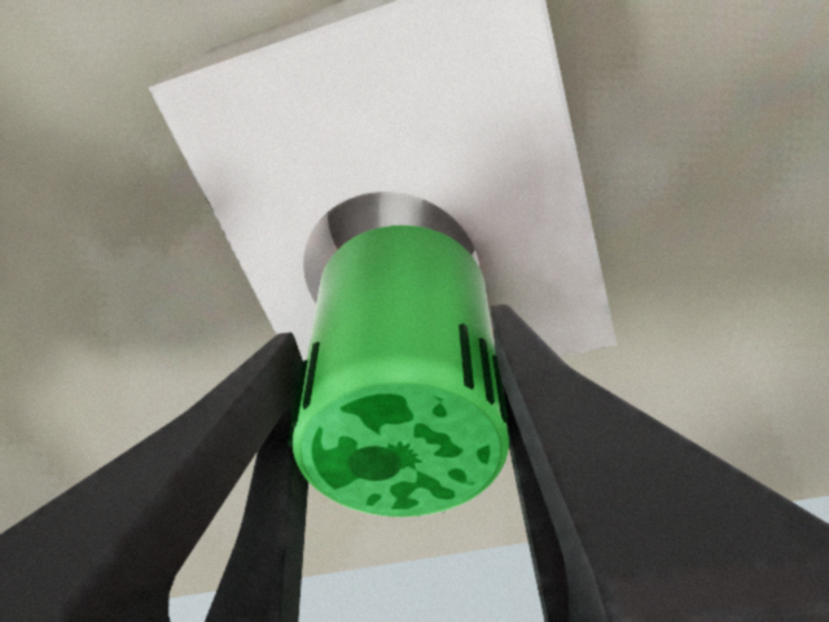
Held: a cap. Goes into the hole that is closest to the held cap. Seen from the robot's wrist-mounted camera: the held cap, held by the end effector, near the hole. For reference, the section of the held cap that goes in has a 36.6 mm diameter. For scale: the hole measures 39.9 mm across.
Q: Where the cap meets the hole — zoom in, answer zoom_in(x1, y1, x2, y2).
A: zoom_in(160, 60, 630, 530)
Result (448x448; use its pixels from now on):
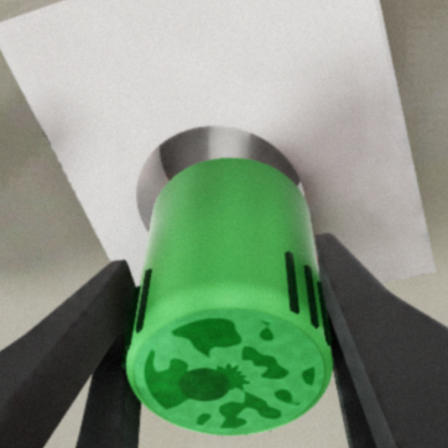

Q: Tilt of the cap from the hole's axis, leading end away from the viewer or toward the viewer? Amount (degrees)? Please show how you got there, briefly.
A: Leading end at [231, 224]
30 mm back along its center line: [230, 316]
If it were straight, that would be at [213, 305]
The difference has a component of 7.6 px away from the viewer
At about 3.96 px/mm, that's 7.6 / 3.96 = 1.9 mm
Its back end leans asin(1.9 / 30) = 4° that way, so its leading end points toward the viewer
Answer: Toward, 4°

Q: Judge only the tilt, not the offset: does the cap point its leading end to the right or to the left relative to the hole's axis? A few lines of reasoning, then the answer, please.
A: Leading end at [231, 224]
30 mm back along its center line: [230, 316]
If it were straight, that would be at [213, 305]
The difference has a component of 18.4 px to the right
At about 5.15 px/mm, that's 18.4 / 5.15 = 3.6 mm
Its back end leans asin(3.6 / 30) = 7° that way, so its leading end points to the left
Answer: Left

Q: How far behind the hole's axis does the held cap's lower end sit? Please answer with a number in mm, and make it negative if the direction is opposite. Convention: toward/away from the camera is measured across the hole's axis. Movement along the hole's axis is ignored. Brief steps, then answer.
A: Leading end at [231, 224], hole at [219, 204]
Gap along the axis ≈ 4.2 mm
Pushed straight in, it lands at [233, 215]
Its miss has a component of 7.3 px away from the viewer
Scale that way ≈ 3.61 px/mm
Offset = 7.3 / 3.61 = 2.0 mm
Answer: 2.0
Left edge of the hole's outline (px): [136, 185]
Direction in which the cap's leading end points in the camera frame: [-0.01, -0.62, 0.79]
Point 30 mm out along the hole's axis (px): [200, 280]
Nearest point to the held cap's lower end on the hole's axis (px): [217, 213]
